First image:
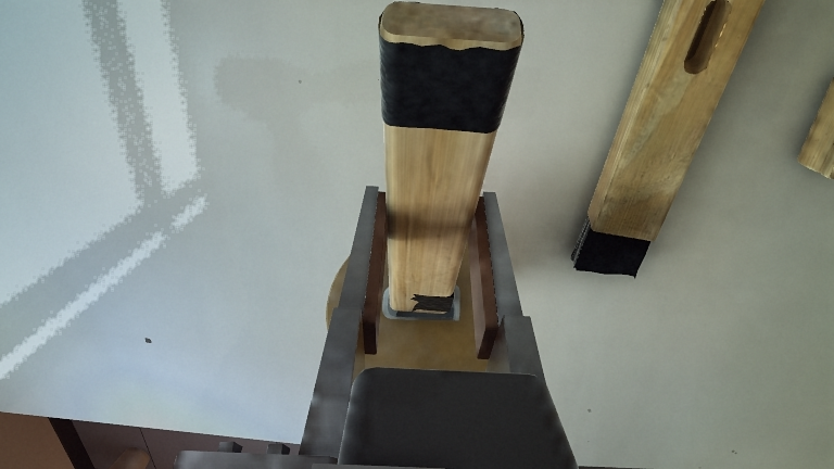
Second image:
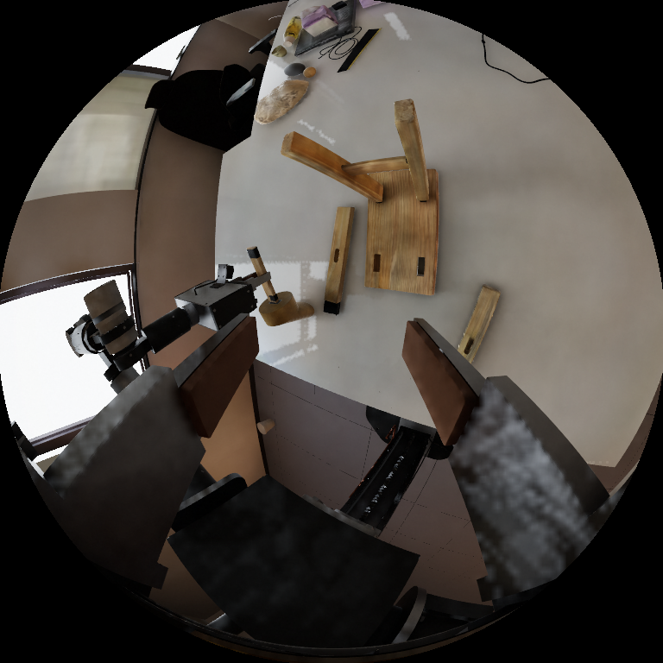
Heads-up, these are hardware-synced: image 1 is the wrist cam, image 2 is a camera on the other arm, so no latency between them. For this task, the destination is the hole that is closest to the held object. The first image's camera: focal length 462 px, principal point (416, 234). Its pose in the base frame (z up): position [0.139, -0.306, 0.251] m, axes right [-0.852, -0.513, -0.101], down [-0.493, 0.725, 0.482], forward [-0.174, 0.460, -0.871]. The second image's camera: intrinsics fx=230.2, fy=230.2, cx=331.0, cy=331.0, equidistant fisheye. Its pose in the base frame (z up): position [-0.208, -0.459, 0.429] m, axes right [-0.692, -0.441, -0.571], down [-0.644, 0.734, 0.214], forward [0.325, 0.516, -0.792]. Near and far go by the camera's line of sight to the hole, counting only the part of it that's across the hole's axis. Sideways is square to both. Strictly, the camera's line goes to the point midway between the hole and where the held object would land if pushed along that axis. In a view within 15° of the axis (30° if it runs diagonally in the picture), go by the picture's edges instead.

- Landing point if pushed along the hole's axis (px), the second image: (274, 302)
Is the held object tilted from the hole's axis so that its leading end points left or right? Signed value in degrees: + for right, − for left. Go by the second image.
-3
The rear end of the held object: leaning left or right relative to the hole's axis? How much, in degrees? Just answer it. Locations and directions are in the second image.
Right, 3 deg
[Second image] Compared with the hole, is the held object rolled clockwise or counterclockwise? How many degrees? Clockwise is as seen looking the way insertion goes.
0 deg
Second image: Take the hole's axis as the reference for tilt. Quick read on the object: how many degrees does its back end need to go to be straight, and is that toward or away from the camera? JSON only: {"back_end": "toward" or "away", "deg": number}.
{"back_end": "away", "deg": 8}
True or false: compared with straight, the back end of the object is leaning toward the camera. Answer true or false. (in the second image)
true
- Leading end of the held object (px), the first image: (419, 302)
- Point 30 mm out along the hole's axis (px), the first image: (413, 270)
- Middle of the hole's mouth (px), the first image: (420, 301)
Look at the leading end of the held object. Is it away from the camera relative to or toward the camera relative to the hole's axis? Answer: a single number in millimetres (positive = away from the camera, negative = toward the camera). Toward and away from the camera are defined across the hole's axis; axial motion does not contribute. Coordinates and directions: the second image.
-0.7
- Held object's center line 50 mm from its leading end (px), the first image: (425, 247)
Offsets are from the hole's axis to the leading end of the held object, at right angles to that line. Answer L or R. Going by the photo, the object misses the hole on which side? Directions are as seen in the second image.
L
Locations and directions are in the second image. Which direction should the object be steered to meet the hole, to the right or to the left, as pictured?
It should be steered to the right.
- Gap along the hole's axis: 3.1 mm
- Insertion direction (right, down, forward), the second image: [0.31, 0.74, 0.60]
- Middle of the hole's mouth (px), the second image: (275, 301)
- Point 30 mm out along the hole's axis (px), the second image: (269, 290)
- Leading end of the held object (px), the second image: (274, 301)
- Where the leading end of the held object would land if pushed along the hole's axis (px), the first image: (420, 305)
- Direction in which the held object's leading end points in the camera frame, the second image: [0.20, 0.70, 0.69]
